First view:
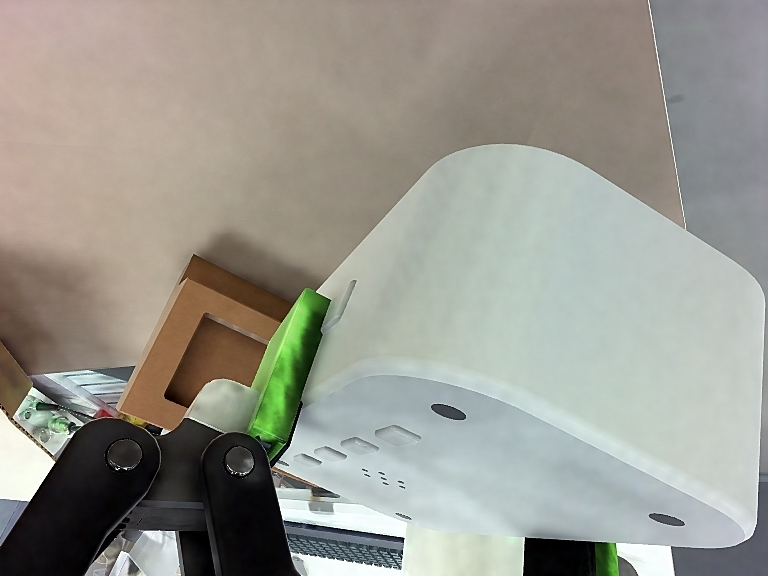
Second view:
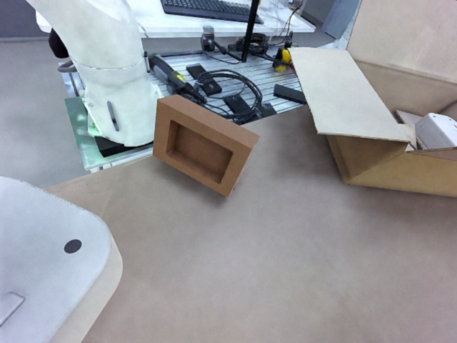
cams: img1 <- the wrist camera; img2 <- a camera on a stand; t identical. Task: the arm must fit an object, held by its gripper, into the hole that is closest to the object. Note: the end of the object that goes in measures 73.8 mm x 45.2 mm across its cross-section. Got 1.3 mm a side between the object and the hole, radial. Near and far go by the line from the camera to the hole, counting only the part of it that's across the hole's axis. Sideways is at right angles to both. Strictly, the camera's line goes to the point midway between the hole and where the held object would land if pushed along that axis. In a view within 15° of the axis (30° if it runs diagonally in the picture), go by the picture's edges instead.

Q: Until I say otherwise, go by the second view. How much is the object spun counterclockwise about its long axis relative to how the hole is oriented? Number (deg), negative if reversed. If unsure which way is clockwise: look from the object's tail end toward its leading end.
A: -3
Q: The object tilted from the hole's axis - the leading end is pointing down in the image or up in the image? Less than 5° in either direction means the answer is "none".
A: up
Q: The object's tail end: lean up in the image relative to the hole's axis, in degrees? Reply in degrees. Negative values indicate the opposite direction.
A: -11
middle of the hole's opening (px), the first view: [251, 382]
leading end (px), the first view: [352, 428]
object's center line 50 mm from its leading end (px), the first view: [413, 407]
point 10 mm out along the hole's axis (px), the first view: [256, 383]
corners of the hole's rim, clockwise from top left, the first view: [204, 311], [330, 369], [296, 451], [162, 397]
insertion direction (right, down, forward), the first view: [-0.45, 0.12, 0.89]
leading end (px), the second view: [74, 216]
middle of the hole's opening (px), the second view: [196, 153]
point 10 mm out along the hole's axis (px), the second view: [191, 157]
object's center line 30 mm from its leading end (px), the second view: [12, 273]
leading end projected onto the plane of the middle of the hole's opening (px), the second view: [189, 141]
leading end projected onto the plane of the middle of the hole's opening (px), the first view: [262, 409]
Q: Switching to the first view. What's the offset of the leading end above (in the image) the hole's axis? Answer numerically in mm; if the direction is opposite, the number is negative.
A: -13.9
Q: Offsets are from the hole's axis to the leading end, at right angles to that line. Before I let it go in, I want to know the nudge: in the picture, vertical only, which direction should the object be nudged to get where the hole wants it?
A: Up
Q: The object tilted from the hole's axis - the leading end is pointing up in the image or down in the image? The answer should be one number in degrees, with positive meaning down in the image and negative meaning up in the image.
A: 12
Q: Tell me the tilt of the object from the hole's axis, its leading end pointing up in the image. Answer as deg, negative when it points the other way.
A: -12
